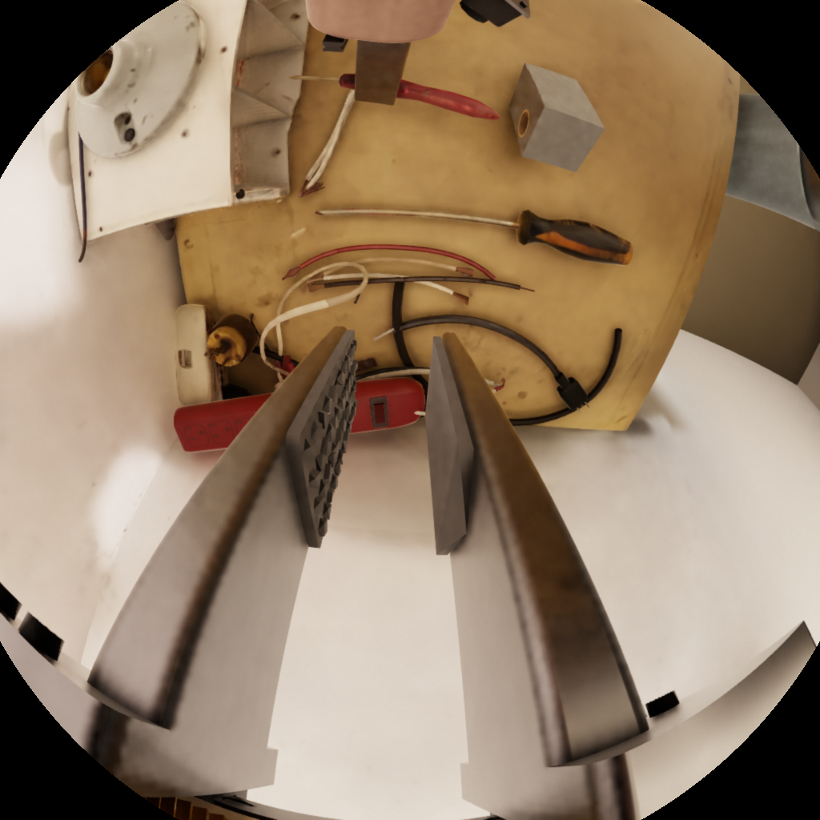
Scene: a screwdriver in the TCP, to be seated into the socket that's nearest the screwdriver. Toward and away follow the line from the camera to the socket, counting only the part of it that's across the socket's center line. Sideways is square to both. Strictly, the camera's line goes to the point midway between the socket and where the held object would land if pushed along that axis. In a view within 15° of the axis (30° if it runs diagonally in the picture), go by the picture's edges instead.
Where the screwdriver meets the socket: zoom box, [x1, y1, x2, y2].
[410, 40, 550, 180]
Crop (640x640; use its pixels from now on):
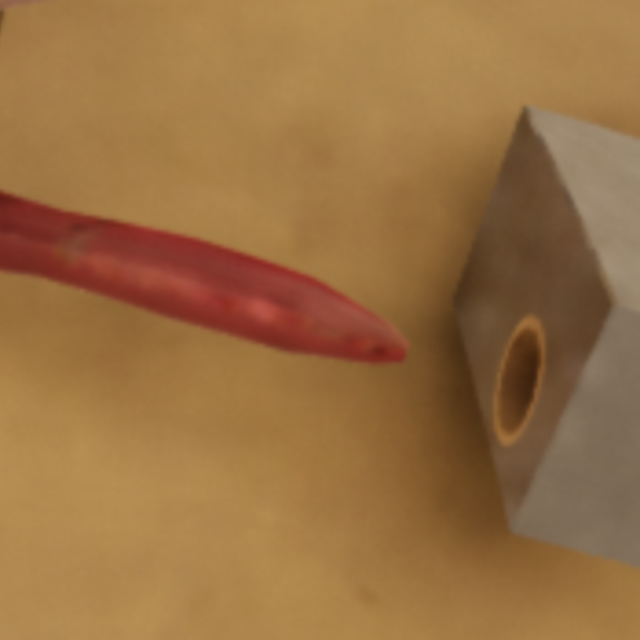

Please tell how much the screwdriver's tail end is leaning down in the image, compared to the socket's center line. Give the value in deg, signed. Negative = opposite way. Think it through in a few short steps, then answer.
Leading end at [403, 352]
50 mm back along its center line: [83, 251]
If it were straight, that would be at [71, 300]
The difference has a component of 49.0 px up in the image
At about 5.92 px/mm, that's 49.0 / 5.92 = 8.3 mm
Its tail end leans asin(8.3 / 50) = 10° that way, so its leading end points down in the image
Answer: -10

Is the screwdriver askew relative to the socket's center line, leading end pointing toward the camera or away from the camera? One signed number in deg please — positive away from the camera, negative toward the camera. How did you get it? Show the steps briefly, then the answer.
If it were straight, the screwdriver would be seen about 78° from end-on
It's seen about 74° from end-on
Its tail end leans 78 - 74 = 4° toward the camera, so its leading end points away from the camera
Answer: +4

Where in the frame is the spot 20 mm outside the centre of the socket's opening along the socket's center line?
[393, 350]

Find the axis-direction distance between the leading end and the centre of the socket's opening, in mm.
18.3

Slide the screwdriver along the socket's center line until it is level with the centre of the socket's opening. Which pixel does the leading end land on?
[518, 379]
